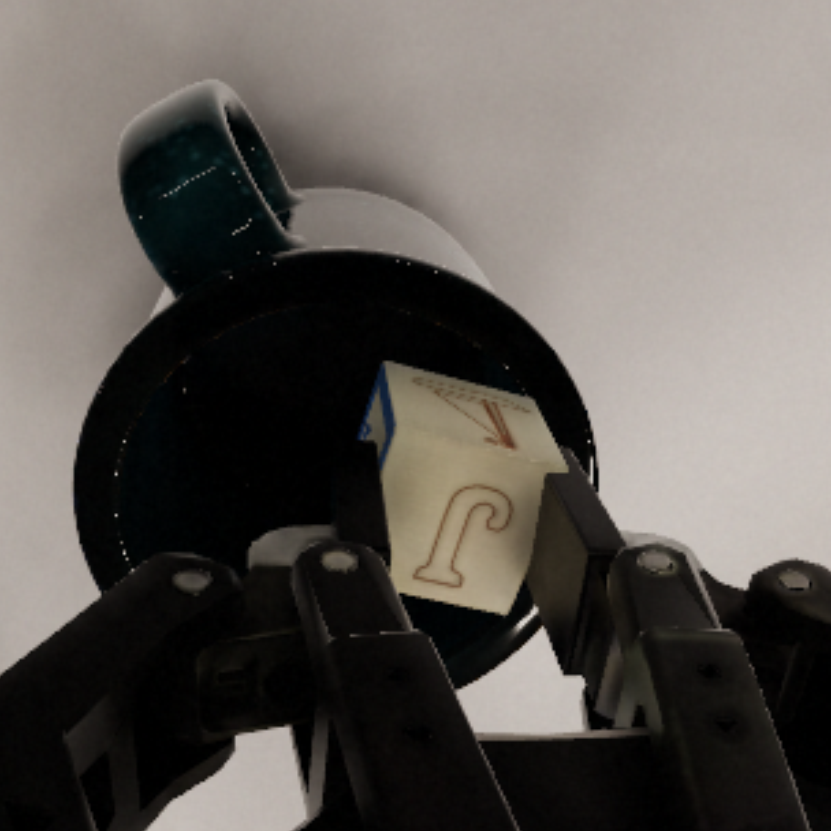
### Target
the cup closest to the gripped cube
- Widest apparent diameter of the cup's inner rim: 437 px
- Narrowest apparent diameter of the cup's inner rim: 383 px
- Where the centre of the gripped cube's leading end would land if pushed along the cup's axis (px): (434, 447)
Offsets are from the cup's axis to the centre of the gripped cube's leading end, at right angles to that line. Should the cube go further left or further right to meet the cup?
left
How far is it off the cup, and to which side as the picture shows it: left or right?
20.3 mm to the right
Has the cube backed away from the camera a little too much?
No
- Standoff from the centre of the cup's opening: 0.0006 m
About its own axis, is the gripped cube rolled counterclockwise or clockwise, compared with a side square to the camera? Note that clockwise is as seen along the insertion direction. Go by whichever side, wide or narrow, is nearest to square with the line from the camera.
Clockwise
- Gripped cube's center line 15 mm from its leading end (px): (444, 485)
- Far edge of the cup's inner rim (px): (370, 687)
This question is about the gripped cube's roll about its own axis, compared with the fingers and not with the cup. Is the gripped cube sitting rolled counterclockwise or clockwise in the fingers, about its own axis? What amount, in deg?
Clockwise, 12.5 deg
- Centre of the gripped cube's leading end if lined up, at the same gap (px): (337, 517)
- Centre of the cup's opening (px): (337, 516)
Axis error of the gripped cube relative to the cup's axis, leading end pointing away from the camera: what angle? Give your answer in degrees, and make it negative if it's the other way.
-0.5
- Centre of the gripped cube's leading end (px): (435, 448)
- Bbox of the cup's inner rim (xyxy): [117, 305, 555, 688]
